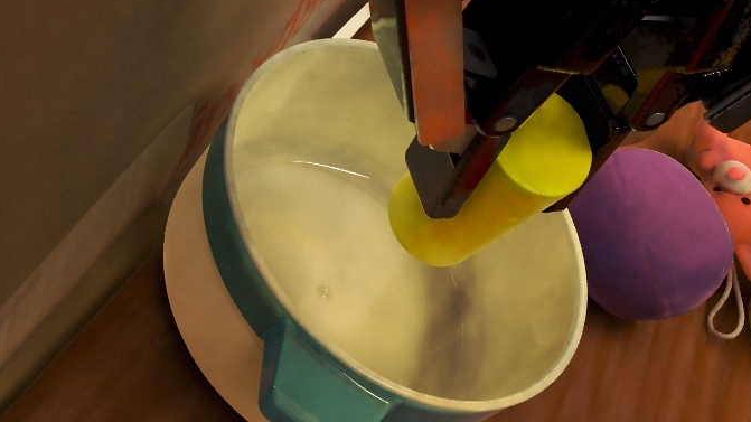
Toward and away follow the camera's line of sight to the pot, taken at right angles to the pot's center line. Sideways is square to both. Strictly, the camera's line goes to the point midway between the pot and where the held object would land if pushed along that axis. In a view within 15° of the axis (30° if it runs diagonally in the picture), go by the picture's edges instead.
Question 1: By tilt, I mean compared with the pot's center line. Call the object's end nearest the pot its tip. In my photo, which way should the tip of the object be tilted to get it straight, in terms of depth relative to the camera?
Toward the camera

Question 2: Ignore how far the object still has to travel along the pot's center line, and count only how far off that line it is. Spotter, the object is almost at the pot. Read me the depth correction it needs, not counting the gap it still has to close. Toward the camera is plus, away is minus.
-3.7 mm

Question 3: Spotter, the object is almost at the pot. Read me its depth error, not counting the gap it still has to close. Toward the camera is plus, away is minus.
+3.7 mm

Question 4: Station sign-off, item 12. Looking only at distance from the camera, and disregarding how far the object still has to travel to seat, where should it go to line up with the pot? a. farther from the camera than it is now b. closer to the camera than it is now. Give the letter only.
a

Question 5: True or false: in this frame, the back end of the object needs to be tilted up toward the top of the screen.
True

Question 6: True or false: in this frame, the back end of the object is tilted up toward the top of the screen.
False

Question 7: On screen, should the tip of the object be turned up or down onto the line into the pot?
down

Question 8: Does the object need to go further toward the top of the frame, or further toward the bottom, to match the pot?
Further toward the top
